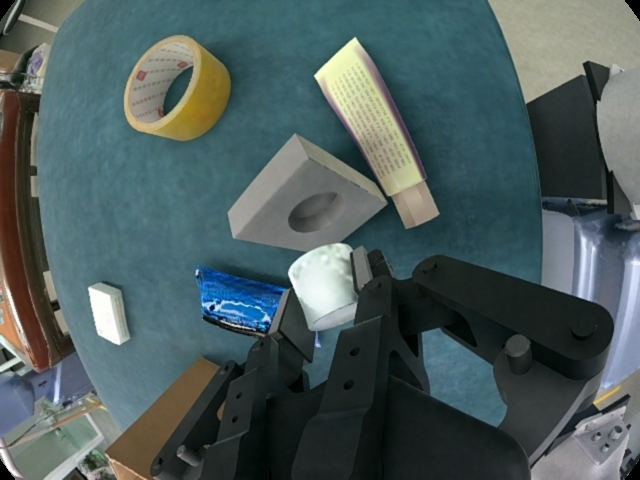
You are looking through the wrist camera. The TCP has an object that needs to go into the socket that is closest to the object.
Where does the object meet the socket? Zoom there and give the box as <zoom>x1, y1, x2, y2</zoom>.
<zoom>210, 130, 430, 350</zoom>
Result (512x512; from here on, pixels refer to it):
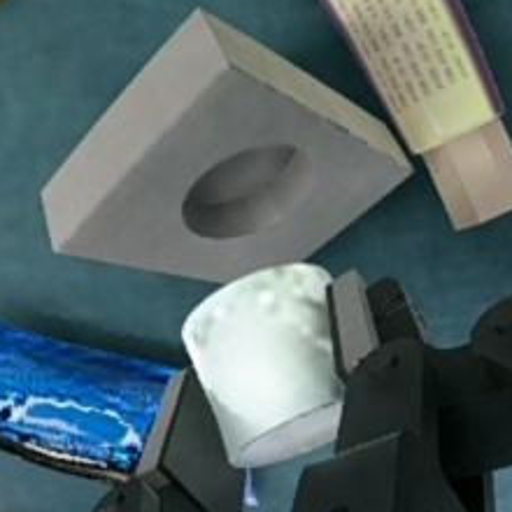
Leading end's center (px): (257, 309)
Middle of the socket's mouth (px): (250, 195)
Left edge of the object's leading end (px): (185, 341)
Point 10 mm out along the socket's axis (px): (264, 226)
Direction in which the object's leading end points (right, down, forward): [-0.36, -0.80, 0.48]
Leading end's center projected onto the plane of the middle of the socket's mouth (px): (211, 197)

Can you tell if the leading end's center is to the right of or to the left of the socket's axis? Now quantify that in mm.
9 mm left

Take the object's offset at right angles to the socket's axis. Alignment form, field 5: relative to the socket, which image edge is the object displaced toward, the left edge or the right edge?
Left edge

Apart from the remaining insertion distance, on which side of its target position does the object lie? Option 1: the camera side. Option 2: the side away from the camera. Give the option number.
1

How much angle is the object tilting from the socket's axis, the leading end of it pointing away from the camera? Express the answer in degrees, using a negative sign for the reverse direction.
1
